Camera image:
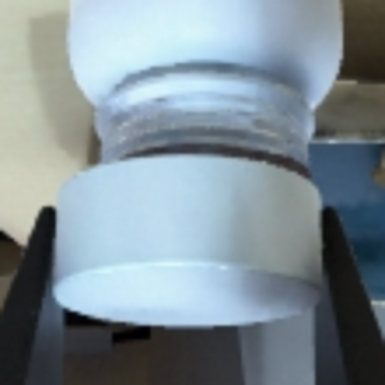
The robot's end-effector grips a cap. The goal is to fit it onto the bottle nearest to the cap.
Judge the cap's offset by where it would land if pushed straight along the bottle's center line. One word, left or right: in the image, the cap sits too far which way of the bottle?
left

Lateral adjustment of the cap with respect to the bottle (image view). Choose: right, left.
Right

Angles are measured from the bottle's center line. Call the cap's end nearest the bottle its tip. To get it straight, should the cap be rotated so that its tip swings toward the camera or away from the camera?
Away from the camera

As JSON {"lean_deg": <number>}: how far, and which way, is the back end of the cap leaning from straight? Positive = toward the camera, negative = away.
{"lean_deg": -2}
